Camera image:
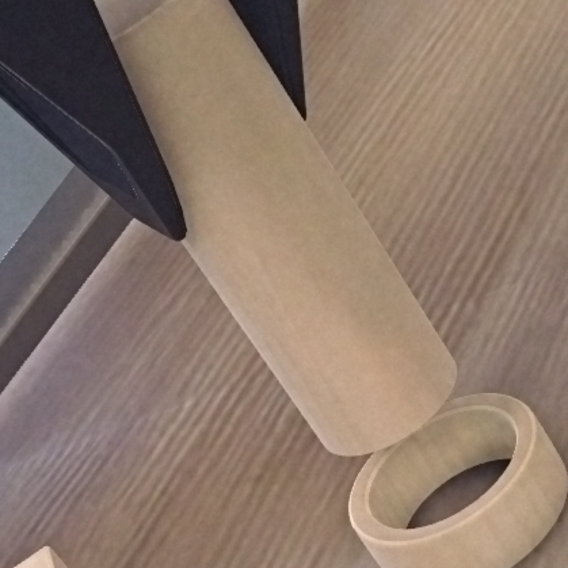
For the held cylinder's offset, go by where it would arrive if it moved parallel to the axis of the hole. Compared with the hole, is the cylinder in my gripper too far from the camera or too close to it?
It's too far from the camera.

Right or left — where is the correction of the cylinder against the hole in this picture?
Right

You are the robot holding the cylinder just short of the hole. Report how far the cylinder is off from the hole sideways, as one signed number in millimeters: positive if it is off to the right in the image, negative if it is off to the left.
-1 mm

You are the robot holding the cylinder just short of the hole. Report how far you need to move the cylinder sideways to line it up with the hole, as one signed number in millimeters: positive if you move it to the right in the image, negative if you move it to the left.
+1 mm
